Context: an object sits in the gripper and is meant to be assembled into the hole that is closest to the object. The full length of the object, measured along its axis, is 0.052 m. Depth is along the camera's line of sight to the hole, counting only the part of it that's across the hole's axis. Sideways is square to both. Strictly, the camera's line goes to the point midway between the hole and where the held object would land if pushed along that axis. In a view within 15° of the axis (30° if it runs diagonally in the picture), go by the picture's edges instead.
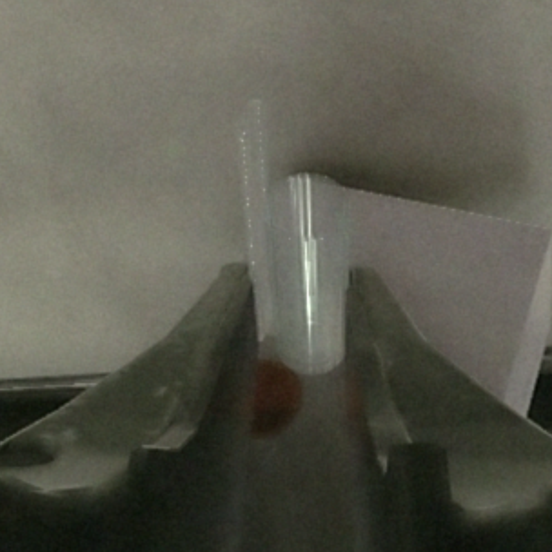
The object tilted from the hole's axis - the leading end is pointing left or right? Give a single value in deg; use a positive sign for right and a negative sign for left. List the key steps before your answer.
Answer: Leading end at [302, 340]
50 mm back along its center line: [293, 131]
If it were straight, that would be at [228, 138]
The difference has a component of 61.7 px right
At about 7.82 px/mm, that's 61.7 / 7.82 = 7.9 mm
Its tail end leans asin(7.9 / 50) = 9° that way, so its leading end points left
Final answer: -9
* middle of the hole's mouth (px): [250, 395]
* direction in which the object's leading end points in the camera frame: [0.04, 0.68, 0.73]
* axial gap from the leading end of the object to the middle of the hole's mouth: 9.2 mm
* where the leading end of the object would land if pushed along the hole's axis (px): [312, 367]
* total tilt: 10°
